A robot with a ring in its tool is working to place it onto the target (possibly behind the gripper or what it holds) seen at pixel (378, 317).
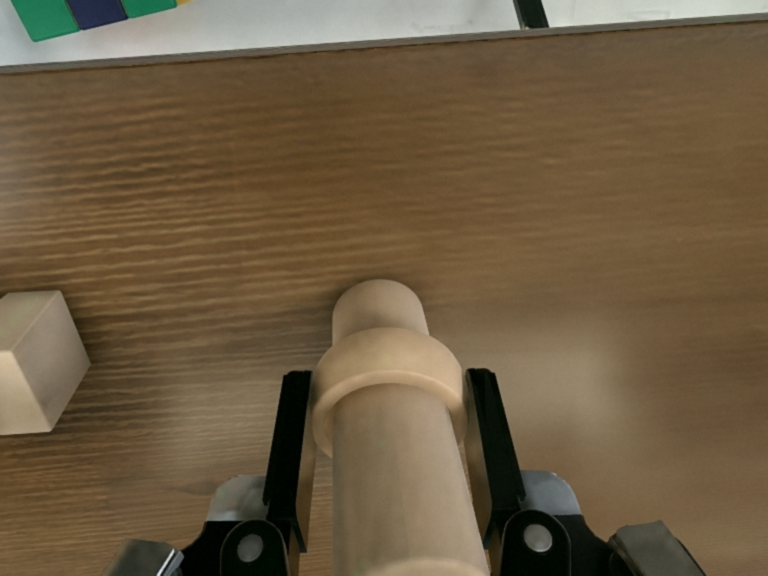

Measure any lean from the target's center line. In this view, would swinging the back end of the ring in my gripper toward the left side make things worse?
Yes

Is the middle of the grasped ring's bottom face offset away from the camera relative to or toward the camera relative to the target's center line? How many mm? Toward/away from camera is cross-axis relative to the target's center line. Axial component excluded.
Away, 0.3 mm

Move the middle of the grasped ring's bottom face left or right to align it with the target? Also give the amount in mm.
Left, 0.5 mm

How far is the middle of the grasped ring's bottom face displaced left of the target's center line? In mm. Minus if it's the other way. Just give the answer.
-0.5

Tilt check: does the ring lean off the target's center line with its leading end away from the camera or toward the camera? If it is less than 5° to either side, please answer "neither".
neither

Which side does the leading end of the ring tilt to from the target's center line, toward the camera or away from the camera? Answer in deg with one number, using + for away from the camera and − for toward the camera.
-4

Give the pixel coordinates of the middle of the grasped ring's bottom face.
[387, 381]

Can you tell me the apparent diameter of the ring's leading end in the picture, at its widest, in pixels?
147 px

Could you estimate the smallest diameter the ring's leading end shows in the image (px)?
103 px

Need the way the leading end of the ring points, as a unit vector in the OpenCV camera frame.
[-0.02, -0.60, 0.80]

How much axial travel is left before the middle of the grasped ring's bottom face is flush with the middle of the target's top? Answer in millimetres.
29.5 mm

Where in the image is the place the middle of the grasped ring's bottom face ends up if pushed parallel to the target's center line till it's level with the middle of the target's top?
[379, 318]
